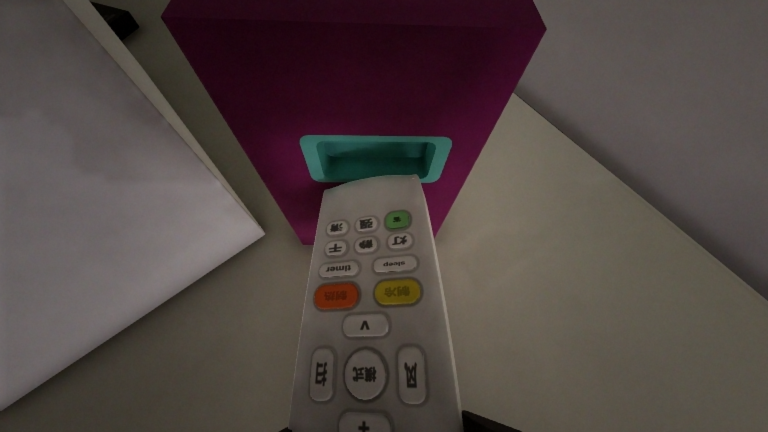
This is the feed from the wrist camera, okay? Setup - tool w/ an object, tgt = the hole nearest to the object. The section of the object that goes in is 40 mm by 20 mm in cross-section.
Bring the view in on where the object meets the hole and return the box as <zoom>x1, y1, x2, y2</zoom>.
<zoom>200, 62, 570, 432</zoom>
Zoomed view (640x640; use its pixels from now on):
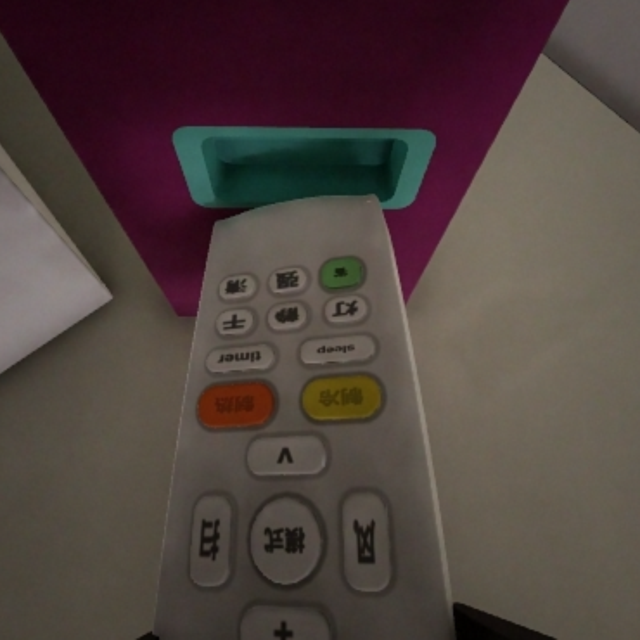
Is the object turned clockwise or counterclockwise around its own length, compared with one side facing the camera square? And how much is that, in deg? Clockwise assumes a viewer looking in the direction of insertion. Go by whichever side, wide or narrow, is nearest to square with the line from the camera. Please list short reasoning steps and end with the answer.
Across its leading end, its midline runs from (249, 226) to (360, 208)
Square to the camera, that would run from (245, 218) to (361, 217)
So it's rolled about 17° counterclockwise
Final answer: Counterclockwise, 17°
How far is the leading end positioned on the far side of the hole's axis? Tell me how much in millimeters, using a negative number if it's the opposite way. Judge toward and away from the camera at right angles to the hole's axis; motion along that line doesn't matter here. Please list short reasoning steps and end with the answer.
Leading end at (303, 217), hole at (305, 172)
Gap along the axis ≈ 3.7 mm
Pushed straight in, it lands at (303, 204)
Its miss has a component of 31.8 px away from the camera
Scale that way ≈ 2.6 px/mm
Offset = 31.8 / 2.6 = 12.2 mm
Final answer: 12.2
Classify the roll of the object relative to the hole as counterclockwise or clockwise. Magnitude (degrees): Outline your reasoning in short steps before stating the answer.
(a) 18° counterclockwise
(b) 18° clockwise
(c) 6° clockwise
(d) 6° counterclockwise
Across its leading end, its midline runs from (249, 226) to (360, 208)
Matched to the hole, that would run from (244, 217) to (361, 218)
So it's rolled about 18° counterclockwise
Final answer: a
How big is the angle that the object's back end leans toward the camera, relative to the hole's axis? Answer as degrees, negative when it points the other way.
-2
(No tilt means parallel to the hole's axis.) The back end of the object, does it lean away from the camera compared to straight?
Yes
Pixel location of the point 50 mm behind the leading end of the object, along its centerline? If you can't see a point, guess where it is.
(304, 441)
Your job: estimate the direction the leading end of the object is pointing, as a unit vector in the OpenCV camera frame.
[-0.02, -0.90, 0.43]
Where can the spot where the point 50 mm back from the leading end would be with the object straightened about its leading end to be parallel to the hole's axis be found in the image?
(304, 440)
